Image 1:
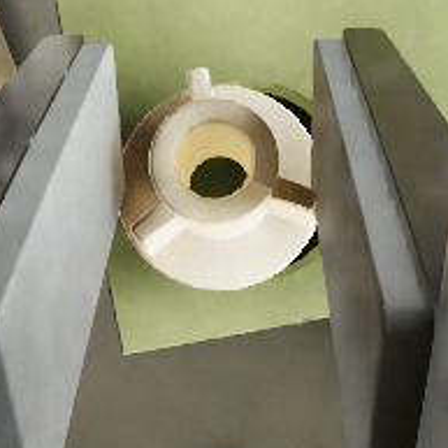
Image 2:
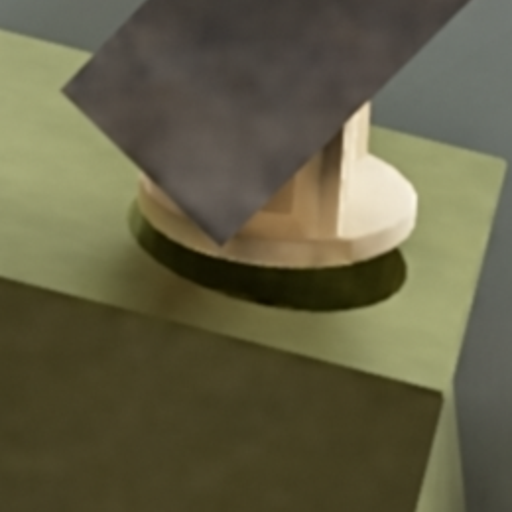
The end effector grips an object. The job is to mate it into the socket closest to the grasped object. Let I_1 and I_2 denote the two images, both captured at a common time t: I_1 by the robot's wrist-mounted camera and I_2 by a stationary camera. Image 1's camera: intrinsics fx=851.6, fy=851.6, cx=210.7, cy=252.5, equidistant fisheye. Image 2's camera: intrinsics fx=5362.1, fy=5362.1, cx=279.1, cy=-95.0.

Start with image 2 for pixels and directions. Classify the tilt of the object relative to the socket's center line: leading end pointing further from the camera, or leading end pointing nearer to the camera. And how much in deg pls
Nearer, 1 degree
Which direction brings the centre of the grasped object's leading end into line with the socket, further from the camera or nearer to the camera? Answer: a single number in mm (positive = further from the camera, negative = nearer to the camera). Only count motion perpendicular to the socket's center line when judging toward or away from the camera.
3.8
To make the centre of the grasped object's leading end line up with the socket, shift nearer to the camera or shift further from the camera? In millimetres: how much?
Further, 3.8 mm
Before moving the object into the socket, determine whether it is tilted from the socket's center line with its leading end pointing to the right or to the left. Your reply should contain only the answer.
Right
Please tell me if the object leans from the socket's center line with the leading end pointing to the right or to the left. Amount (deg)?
Right, 7 degrees
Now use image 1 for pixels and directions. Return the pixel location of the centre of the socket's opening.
[250, 181]
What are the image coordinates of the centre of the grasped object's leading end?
[220, 188]
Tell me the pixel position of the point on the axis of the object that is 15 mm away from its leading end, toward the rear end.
[215, 166]
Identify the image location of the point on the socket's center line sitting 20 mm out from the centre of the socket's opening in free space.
[253, 176]
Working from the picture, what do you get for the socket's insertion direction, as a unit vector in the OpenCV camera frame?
[0.03, -0.06, 1.00]
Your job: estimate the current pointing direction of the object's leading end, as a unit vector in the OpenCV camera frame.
[0.04, 0.07, 1.00]
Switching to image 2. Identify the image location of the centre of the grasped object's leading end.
[275, 211]
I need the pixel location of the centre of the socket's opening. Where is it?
[267, 243]
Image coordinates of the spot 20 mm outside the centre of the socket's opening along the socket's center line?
[316, 36]
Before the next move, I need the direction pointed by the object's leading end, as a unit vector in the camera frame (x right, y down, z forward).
[-0.08, 0.94, 0.34]
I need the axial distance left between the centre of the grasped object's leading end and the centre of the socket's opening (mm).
4.8 mm
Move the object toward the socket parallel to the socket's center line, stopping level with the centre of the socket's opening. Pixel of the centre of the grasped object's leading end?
[263, 261]
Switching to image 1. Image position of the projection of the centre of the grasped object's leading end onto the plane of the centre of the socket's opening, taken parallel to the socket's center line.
[220, 188]
